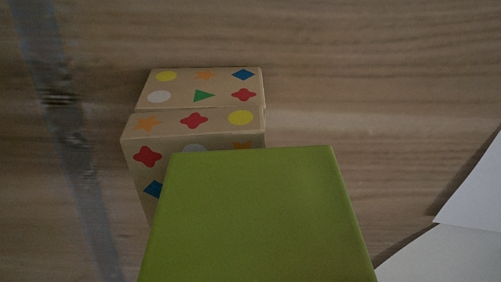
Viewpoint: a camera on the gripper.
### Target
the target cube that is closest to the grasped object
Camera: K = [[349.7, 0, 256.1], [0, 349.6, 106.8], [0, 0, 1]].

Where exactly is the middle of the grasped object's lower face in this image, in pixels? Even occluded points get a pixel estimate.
(254, 203)
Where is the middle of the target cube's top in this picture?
(201, 187)
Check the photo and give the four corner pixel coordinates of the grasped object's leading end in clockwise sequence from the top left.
(170, 151), (331, 142), (322, 244), (192, 251)
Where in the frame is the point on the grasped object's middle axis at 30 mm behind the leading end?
(257, 274)
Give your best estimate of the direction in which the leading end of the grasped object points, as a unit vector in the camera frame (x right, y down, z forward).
[-0.03, -0.53, 0.85]
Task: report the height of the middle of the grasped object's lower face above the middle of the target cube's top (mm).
9.3 mm
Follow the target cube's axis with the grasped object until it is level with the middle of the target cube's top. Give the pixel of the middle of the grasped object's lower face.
(253, 185)
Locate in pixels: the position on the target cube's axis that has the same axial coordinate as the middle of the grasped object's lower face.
(199, 204)
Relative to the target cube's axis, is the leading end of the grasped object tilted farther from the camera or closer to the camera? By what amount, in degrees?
farther, 1.7 deg
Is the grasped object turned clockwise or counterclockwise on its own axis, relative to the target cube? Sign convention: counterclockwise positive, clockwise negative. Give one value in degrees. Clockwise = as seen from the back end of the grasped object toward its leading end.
-0.5
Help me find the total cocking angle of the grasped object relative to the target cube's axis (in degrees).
1.9 deg
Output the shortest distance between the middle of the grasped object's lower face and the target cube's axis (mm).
21.7 mm
